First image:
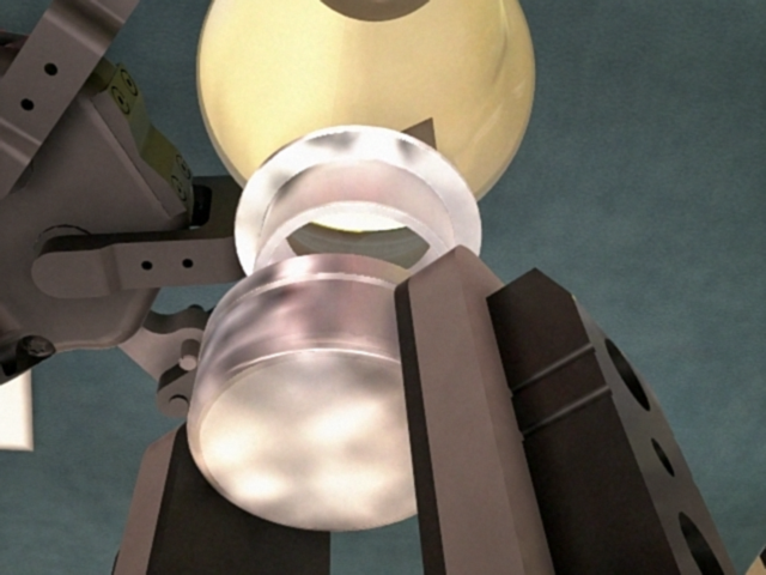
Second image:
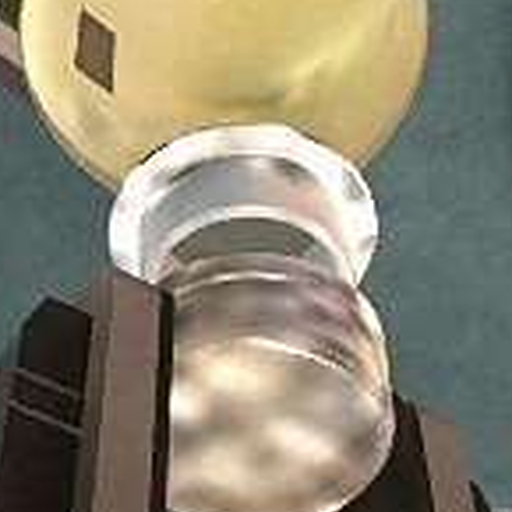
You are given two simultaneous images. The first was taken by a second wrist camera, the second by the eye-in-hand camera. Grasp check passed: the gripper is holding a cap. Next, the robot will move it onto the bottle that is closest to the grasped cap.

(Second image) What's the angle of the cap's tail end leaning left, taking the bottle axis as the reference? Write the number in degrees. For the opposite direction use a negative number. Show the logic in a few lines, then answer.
Leading end at x=250, y=355
10 mm back along its center line: x=254, y=424
If it were straight, that would be at x=257, y=423
The difference has a component of 2.4 px left
At about 10.1 px/mm, that's 2.4 / 10.1 = 0.2 mm
Its tail end leans asin(0.2 / 10) = 1° that way, so its leading end points right
Answer: 1
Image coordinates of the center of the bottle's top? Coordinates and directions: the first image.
x=355, y=293
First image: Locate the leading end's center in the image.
x=336, y=359
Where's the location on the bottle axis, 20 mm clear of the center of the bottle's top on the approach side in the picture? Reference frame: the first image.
x=351, y=416
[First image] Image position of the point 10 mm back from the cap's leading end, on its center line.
x=333, y=432
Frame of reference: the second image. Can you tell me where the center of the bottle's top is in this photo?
x=247, y=295
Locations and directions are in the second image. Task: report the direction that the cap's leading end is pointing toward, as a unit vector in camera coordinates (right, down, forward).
[0.04, -0.52, 0.85]
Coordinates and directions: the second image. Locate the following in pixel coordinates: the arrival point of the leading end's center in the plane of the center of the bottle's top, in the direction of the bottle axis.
x=243, y=284
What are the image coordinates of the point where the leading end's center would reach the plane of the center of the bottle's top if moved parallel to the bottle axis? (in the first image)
x=340, y=292
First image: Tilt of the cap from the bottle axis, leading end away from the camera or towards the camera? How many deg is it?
towards, 1°
